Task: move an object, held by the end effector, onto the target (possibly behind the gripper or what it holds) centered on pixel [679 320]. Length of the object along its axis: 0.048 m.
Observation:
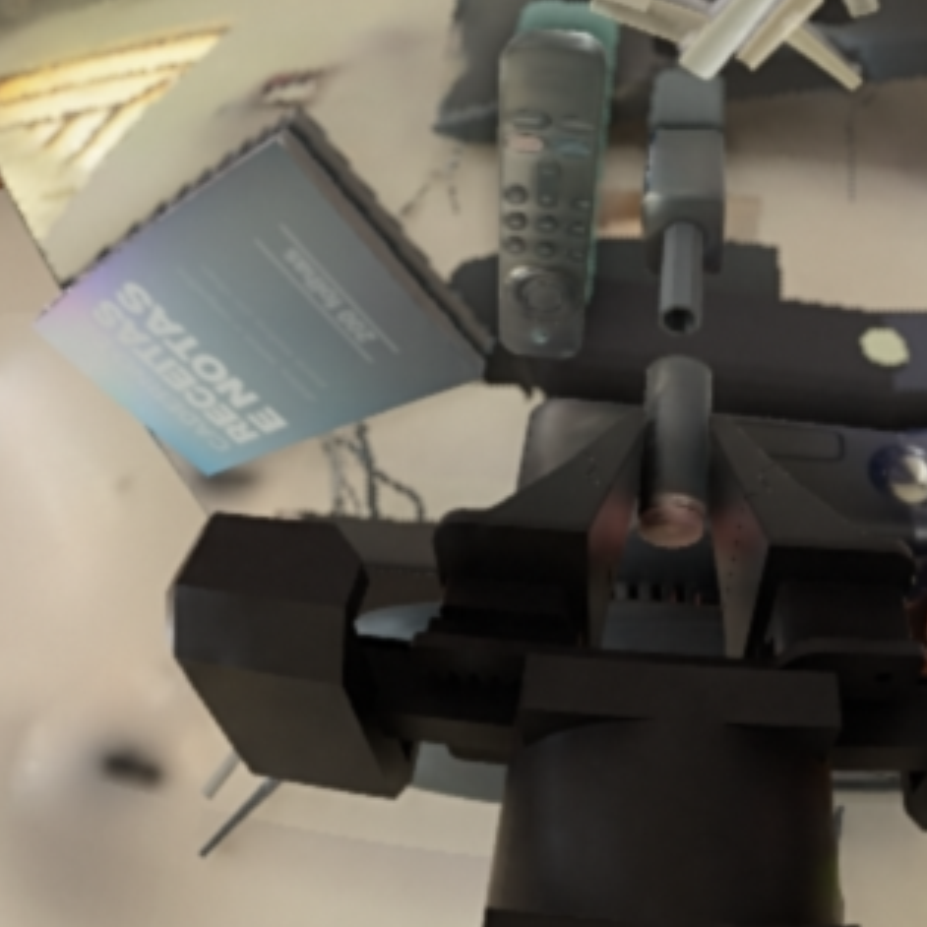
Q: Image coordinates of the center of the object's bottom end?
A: (679, 374)
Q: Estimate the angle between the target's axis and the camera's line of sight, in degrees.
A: 43°
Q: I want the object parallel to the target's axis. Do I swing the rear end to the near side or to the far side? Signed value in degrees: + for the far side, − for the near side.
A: -7
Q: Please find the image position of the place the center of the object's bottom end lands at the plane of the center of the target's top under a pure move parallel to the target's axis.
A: (681, 316)
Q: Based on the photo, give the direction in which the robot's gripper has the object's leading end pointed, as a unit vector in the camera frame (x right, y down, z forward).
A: [0.06, -0.87, 0.49]
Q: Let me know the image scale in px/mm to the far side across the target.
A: 2.5
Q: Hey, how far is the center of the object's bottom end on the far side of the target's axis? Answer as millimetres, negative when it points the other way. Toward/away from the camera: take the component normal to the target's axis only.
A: -2
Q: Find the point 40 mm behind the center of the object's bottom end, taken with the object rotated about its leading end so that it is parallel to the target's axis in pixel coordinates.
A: (673, 498)
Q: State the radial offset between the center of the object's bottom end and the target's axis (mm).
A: 2 mm
